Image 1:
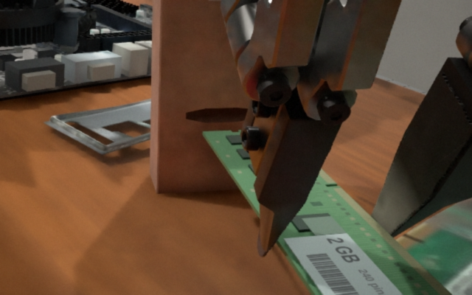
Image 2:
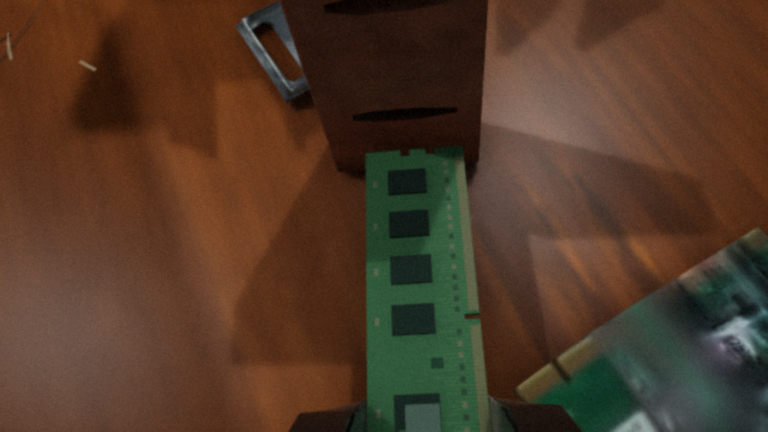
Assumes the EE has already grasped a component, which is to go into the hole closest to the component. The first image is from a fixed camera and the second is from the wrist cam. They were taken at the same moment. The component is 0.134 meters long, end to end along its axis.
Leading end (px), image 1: [241, 131]
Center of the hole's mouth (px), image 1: [227, 115]
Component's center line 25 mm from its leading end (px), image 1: [260, 154]
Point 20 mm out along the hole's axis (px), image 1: [241, 134]
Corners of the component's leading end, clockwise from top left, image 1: [202, 131], [279, 128], [279, 131], [202, 134]
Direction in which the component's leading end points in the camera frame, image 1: [-0.25, -0.34, 0.91]
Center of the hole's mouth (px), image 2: [404, 114]
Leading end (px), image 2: [414, 150]
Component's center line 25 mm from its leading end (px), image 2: [416, 220]
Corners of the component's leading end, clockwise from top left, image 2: [365, 152], [462, 145], [462, 147], [366, 154]
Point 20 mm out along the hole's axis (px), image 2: [406, 169]
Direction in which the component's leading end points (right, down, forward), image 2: [-0.01, -0.87, 0.49]
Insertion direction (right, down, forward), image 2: [-0.02, -0.90, 0.44]
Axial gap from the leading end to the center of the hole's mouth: 12.1 mm
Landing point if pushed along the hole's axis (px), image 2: [412, 117]
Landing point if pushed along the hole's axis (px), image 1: [233, 120]
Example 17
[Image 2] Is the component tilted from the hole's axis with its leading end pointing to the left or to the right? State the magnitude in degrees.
0 degrees
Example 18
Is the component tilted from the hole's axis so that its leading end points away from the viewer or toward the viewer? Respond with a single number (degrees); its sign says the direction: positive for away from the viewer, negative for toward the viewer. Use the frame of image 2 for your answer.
3
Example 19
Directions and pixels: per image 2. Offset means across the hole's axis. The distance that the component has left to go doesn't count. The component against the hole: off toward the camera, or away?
away
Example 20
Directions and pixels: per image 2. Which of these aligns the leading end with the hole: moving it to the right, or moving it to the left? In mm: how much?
2.5 mm left
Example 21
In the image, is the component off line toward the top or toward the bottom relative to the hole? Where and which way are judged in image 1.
Toward the bottom
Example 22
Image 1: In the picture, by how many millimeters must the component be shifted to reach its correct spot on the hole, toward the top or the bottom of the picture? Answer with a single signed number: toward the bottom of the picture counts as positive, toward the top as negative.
-2.3 mm
